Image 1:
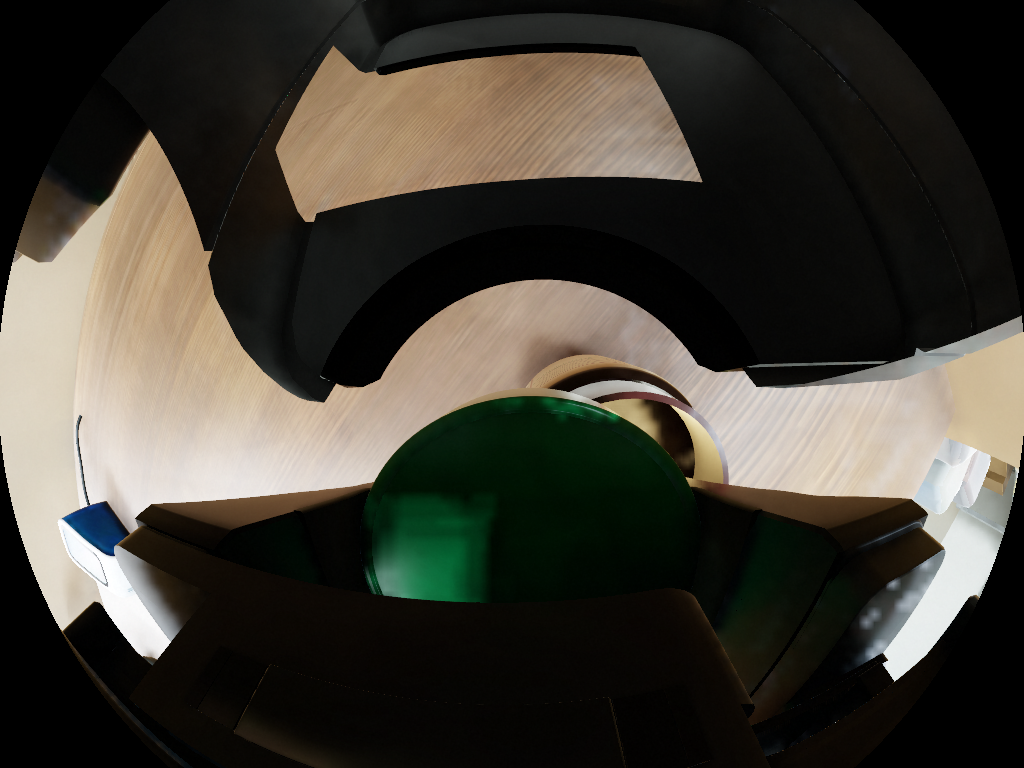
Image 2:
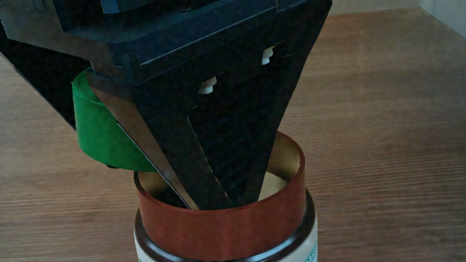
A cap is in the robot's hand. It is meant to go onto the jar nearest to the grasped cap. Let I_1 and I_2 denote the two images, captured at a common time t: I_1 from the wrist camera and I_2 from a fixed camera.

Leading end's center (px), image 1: [530, 531]
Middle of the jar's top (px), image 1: [624, 507]
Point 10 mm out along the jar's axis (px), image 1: [634, 527]
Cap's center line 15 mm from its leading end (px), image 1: [530, 563]
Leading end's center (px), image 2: [171, 129]
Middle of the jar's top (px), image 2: [219, 161]
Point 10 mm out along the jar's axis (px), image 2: [216, 136]
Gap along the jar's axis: 6 mm
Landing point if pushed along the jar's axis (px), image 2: [173, 143]
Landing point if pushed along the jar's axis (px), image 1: [531, 518]
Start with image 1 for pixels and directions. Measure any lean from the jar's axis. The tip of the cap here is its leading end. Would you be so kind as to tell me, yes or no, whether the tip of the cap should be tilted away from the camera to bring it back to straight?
No
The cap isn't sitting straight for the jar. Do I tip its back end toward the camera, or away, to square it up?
Away
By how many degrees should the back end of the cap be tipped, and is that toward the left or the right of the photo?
2°, toward the left.
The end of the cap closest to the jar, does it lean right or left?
It leans left.
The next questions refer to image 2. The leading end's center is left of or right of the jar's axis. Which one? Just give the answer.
Left
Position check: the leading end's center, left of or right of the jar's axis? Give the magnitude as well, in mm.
15 mm left
